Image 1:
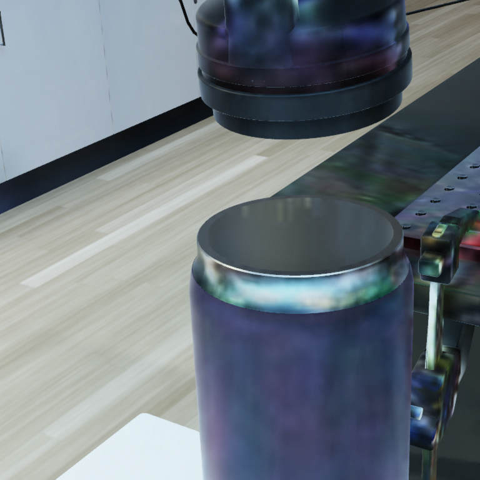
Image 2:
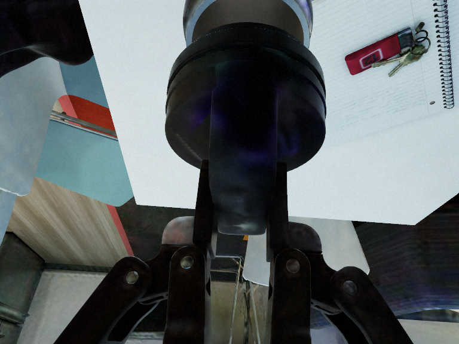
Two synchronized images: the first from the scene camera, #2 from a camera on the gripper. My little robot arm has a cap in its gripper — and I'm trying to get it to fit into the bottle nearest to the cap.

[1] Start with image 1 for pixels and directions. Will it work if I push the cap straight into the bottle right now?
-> No. Tilt the cap's tail end 3° right and 5° to the far side, pivoting on its leading end. Shift the cap 3.8 mm left and 11.5 mm to the near side. Then guide it straight in.
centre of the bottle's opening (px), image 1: (299, 231)
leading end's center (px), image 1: (306, 102)
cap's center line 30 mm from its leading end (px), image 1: (300, 22)
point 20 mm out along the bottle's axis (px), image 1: (298, 181)
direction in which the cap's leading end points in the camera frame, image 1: [0.11, 0.88, 0.47]
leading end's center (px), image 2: (245, 81)
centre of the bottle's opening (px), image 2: (247, 47)
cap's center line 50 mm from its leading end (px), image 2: (243, 164)
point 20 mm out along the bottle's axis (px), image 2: (247, 67)
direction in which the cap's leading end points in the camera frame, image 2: [0.05, -0.88, 0.48]
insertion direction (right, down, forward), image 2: [0.03, -0.83, 0.56]
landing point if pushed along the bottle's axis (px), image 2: (246, 29)
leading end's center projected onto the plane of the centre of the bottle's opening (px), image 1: (309, 219)
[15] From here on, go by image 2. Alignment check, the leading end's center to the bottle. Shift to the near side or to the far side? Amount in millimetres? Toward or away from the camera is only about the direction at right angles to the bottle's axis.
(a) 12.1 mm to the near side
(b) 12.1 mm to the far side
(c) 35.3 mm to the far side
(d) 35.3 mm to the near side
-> b
